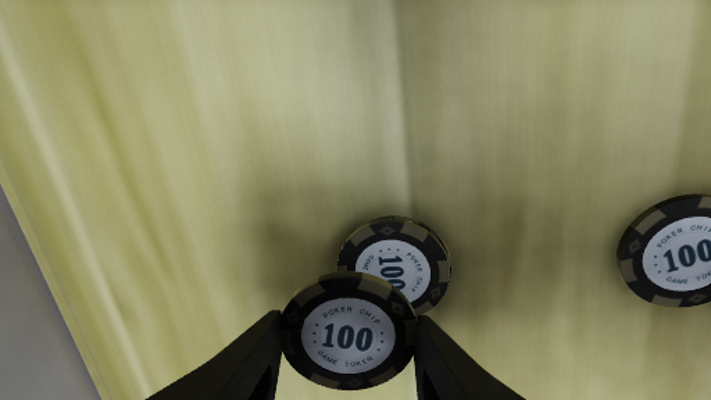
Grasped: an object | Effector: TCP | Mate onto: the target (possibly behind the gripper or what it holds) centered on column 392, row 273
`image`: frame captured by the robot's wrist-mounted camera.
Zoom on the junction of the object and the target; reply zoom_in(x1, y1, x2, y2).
zoom_in(220, 110, 510, 400)
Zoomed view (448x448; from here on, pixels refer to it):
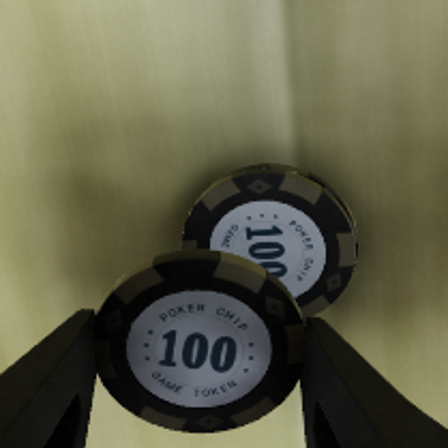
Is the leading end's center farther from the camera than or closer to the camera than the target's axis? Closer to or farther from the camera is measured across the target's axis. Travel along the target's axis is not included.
farther
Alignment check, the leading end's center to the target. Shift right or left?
right
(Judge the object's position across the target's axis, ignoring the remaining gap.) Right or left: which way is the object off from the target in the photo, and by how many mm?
Left, 11.0 mm
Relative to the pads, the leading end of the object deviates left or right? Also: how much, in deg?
Unclear from this view: somewhere between 26 degrees left and 3 degrees right. A closer look or another angle would help.
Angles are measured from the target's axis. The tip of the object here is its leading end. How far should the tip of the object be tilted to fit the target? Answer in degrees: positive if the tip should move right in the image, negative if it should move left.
+7°
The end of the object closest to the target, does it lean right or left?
It leans left.
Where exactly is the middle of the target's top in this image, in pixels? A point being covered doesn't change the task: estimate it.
[266, 253]
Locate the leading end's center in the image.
[199, 339]
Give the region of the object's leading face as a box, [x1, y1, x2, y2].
[94, 248, 305, 420]
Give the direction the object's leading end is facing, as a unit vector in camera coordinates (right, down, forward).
[0.01, -0.35, 0.94]
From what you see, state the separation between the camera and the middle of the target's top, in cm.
13.8 cm
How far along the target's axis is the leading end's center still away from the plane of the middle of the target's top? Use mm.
28.4 mm
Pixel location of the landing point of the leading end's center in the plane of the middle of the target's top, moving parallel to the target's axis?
[217, 259]
